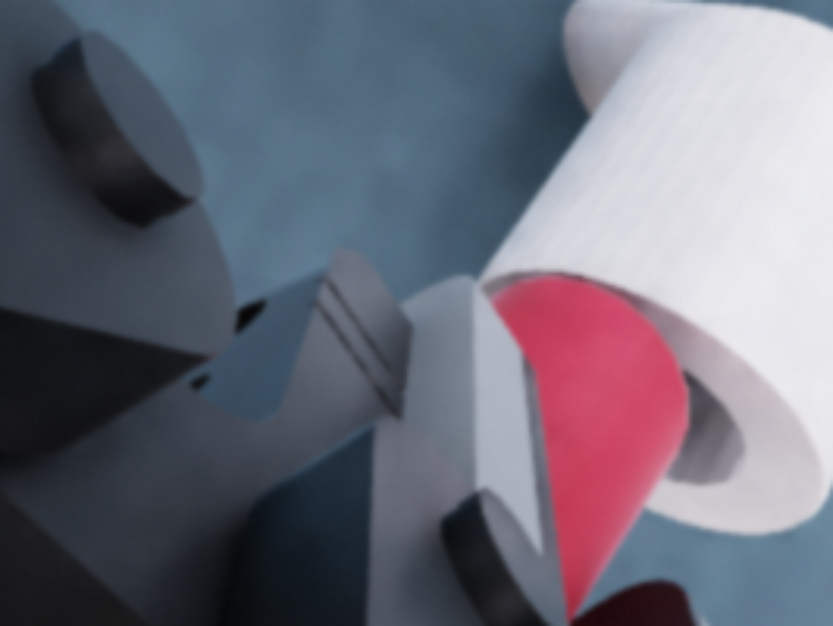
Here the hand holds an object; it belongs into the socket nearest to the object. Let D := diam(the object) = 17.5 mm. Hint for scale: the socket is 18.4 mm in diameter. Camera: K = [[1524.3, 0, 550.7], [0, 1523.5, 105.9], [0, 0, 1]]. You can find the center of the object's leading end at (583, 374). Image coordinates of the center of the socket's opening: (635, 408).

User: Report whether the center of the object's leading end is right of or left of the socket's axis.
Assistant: left
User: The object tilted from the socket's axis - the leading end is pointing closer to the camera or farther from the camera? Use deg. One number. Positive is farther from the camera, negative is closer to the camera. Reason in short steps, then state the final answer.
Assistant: If it were straight, the object would be seen about 63° from end-on
It's seen about 43° from end-on
Its tail end leans 63 - 43 = 20° closer to the camera, so its leading end points farther from the camera
Answer: 20
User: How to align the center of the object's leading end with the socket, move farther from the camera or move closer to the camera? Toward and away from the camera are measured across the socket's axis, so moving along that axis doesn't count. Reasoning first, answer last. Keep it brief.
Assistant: Leading end at (583, 374), socket at (635, 408)
Gap along the axis ≈ 3.0 mm
Pushed straight in, it lands at (602, 343)
Its miss has a component of 37.5 px closer to the camera
Scale that way ≈ 6.23 px/mm
Offset = 37.5 / 6.23 = 6.0 mm
Answer: farther
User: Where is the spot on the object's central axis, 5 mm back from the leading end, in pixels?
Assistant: (553, 412)
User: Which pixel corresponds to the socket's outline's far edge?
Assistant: (607, 452)
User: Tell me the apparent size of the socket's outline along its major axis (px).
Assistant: 241 px
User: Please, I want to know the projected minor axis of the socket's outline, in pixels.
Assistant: 110 px
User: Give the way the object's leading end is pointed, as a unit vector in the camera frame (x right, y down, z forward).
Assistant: [0.44, -0.40, 0.80]
